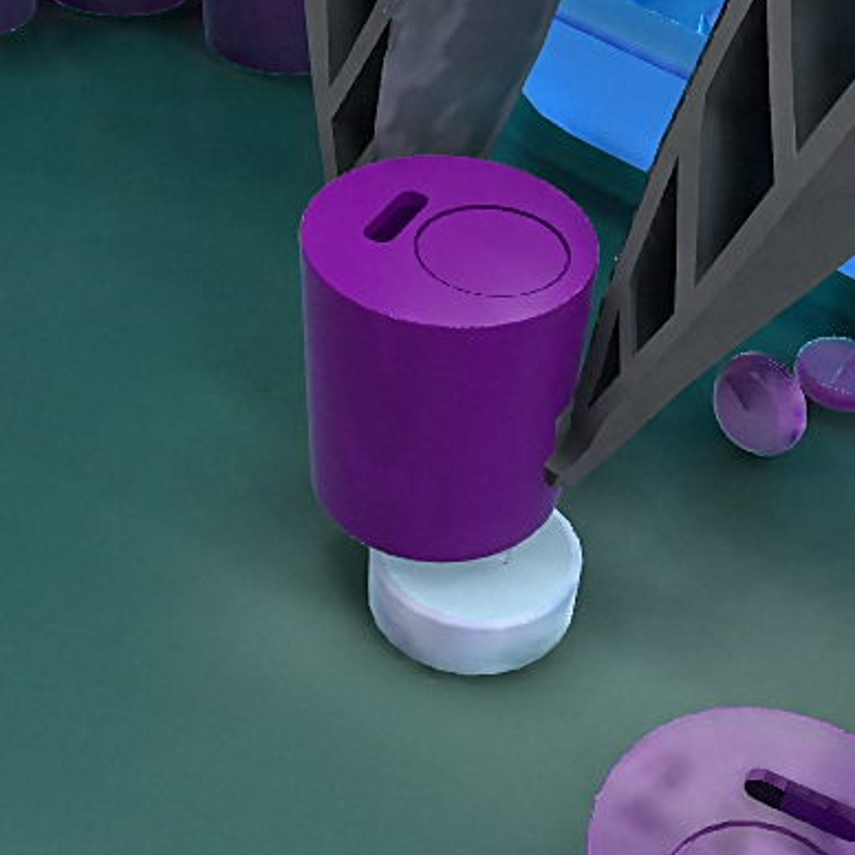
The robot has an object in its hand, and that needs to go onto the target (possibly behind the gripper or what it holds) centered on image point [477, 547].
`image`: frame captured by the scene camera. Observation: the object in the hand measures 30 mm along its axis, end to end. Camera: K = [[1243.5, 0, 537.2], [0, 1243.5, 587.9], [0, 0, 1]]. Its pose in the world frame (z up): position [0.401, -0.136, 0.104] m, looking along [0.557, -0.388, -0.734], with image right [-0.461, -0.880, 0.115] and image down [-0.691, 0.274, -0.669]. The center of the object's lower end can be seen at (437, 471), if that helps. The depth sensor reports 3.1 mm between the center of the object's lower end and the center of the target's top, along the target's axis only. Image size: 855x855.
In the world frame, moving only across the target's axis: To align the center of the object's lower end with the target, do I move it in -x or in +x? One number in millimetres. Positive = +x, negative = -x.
-9.3
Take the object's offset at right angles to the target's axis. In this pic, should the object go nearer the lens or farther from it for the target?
Nearer
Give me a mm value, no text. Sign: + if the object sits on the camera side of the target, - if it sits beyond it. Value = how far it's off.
-7.8
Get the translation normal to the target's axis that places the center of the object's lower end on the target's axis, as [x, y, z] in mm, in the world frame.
[-9.3, -0.6, 0.0]
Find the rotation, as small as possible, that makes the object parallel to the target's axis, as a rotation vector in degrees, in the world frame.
[1, 1, 0]
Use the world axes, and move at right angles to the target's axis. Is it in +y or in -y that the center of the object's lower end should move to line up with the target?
-y
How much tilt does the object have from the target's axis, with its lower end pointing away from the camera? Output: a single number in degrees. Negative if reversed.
+1
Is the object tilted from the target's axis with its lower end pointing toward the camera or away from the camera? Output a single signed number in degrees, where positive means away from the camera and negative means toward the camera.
+1
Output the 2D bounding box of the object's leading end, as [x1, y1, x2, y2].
[311, 390, 561, 564]
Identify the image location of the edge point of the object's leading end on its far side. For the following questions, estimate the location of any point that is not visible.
(446, 390)
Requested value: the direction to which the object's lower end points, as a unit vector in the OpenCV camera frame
[-0.10, 0.65, 0.75]
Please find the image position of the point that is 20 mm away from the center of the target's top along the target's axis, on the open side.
(494, 402)
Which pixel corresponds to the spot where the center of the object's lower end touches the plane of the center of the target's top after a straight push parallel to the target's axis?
(436, 492)
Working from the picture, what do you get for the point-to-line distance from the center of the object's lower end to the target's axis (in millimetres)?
9.3 mm
